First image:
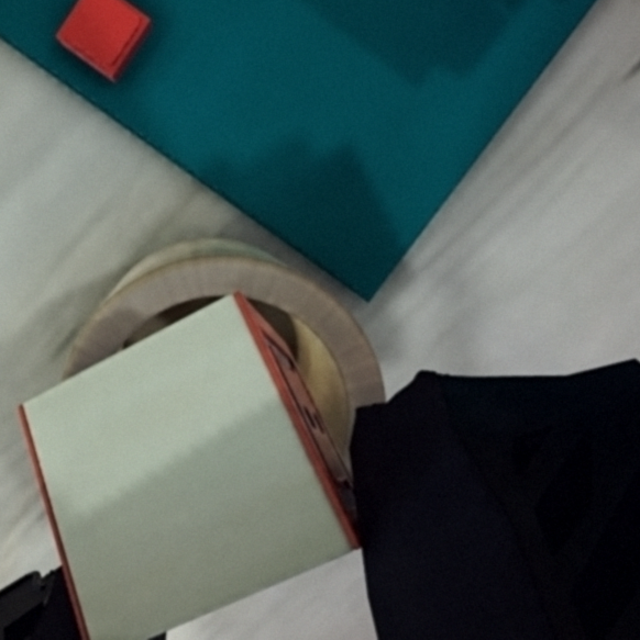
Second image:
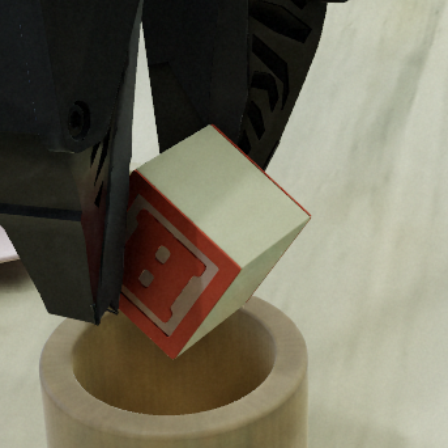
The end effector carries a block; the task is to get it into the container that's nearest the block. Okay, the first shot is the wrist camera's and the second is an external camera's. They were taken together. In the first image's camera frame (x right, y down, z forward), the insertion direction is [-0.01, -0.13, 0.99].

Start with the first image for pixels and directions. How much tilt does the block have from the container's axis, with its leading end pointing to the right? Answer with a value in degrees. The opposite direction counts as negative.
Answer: +15
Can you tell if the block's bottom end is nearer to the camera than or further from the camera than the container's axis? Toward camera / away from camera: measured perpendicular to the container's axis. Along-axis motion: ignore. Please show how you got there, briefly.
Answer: The first image: leading end at [236, 472], container at [222, 421]
The second image: leading end at [161, 284], container at [173, 352]
Let g be the gap along the axis, d the offset away from the first image's camera, and s the offset to the right in the first image
s ≈ 0.7 mm
In the first image it looks 7.7 mm out along the axis: 0.34 g + 0.94 d - 0.01 s = 7.7
In the second image it looks 14.4 mm out along the axis: 0.82 g + 0.45 d - 0.35 s = 14.4
Solving: g = 16.7 mm, d = 2.2 mm
Answer: Further
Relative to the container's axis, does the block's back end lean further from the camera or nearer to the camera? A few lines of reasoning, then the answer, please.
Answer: Leading end at [236, 472]
20 mm back along its center line: [193, 469]
If it were straight, that would be at [251, 546]
The difference has a component of 73.6 px nearer to the camera
At about 7.97 px/mm, that's 73.6 / 7.97 = 9.2 mm
Its back end leans asin(9.2 / 20) = 27° that way, so its leading end points further from the camera
Answer: Nearer
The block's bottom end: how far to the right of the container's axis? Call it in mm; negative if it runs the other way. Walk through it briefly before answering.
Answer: Leading end at [236, 472], container at [222, 421]
Gap along the axis ≈ 16.7 mm
Pushed straight in, it lands at [228, 431]
Its miss has a component of 4.0 px to the right
Scale that way ≈ 5.71 px/mm
Offset = 4.0 / 5.71 = 0.7 mm
Answer: +0.7
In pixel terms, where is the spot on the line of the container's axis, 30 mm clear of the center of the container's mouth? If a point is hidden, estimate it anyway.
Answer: [237, 503]
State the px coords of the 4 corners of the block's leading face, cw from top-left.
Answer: [119, 425], [285, 342], [377, 528], [184, 612]
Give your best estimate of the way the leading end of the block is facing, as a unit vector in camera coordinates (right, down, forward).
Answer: [0.33, 0.29, 0.90]
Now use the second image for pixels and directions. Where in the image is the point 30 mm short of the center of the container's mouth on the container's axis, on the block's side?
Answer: [167, 232]
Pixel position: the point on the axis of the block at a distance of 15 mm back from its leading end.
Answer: [194, 238]
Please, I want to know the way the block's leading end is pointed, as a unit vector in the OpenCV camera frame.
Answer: [-0.49, 0.62, 0.61]
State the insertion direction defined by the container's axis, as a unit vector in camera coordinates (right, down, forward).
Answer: [0.01, 0.83, 0.56]
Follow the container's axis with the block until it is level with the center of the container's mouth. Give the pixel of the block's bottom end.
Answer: [165, 349]
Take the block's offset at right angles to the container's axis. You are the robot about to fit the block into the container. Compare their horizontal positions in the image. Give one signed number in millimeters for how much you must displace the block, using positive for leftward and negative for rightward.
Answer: -1.9 mm
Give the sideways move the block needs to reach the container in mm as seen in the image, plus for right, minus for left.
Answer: +1.9 mm
